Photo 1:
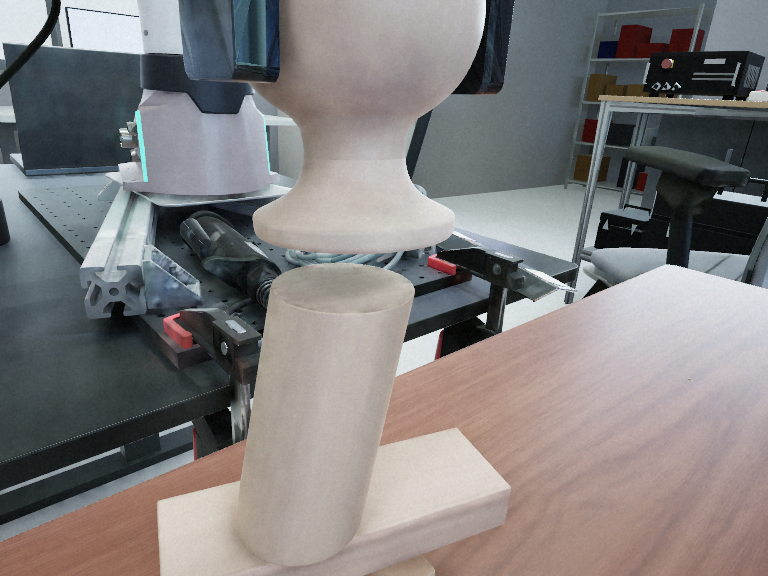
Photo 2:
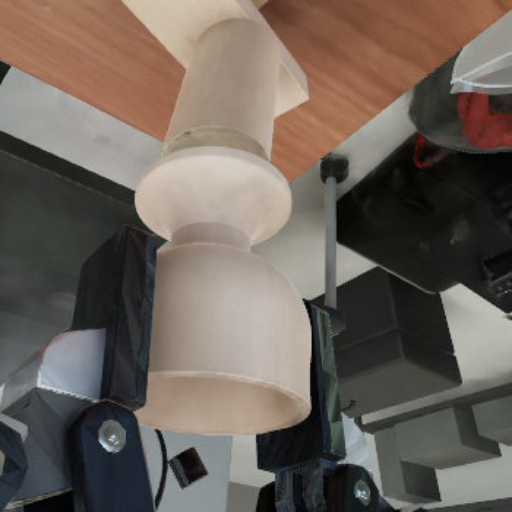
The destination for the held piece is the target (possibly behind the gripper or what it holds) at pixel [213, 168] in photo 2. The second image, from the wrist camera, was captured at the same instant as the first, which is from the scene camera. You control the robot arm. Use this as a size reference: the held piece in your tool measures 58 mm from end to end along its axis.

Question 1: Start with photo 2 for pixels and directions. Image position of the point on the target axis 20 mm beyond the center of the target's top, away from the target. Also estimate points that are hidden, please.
(213, 224)
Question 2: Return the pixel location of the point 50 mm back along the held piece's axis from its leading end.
(203, 376)
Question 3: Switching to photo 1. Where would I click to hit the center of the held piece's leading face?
(355, 231)
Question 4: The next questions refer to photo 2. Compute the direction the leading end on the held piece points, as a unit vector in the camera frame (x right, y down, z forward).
[0.06, -0.86, 0.50]
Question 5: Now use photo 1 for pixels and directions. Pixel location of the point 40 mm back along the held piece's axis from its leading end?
(353, 20)
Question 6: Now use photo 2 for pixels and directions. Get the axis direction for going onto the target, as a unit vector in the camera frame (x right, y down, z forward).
[0.03, -0.83, 0.55]
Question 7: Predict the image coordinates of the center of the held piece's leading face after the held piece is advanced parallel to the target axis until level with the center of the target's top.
(213, 163)
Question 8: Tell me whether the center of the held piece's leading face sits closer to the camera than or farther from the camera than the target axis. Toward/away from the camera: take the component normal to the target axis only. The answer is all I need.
closer
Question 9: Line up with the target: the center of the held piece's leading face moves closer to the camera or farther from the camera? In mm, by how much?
farther, 2.2 mm
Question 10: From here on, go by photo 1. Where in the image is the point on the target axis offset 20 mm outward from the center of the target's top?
(345, 193)
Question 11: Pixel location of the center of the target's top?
(343, 284)
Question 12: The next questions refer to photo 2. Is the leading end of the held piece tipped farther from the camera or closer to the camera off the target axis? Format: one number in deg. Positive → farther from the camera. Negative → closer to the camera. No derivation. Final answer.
-3
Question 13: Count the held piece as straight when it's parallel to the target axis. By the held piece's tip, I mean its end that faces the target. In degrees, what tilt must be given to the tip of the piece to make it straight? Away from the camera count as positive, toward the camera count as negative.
+3°
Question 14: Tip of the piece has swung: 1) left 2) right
2
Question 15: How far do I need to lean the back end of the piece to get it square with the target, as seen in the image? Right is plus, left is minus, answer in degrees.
2°
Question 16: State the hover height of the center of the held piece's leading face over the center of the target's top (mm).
12.1 mm
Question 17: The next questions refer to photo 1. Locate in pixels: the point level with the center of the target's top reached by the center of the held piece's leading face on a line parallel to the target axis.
(353, 285)
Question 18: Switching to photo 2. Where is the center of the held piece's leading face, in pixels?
(213, 196)
